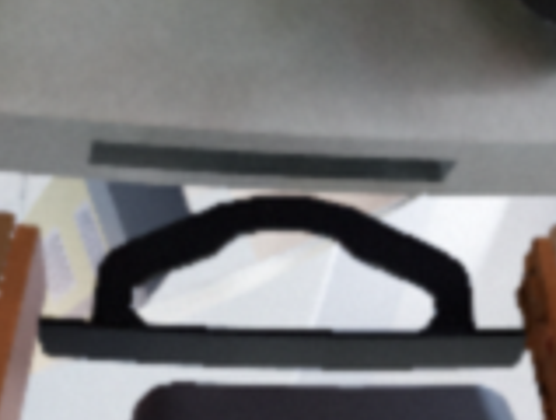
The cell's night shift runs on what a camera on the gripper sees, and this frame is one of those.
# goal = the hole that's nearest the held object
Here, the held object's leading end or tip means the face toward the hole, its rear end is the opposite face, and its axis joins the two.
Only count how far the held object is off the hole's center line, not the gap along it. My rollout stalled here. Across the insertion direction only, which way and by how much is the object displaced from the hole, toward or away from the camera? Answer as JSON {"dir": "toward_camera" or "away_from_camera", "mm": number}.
{"dir": "toward_camera", "mm": 6.0}
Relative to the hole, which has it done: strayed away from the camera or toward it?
toward
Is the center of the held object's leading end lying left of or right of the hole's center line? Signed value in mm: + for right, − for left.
0.8
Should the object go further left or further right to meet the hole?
left
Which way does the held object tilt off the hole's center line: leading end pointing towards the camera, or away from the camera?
away
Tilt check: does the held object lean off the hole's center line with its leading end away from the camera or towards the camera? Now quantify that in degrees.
away, 8°
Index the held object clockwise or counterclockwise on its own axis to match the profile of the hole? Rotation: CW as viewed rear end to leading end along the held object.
clockwise
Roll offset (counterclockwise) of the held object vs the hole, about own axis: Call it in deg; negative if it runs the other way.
11
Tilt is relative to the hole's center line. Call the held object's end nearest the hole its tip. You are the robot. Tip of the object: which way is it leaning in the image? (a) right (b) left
a
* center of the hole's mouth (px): [277, 165]
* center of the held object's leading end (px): [285, 198]
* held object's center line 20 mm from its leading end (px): [284, 322]
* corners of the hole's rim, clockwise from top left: [92, 140], [458, 159], [442, 181], [87, 164]
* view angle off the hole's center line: 62°
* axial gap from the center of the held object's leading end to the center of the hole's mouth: 8.7 mm
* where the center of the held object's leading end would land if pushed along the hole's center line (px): [281, 145]
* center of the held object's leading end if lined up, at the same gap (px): [281, 216]
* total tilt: 9°
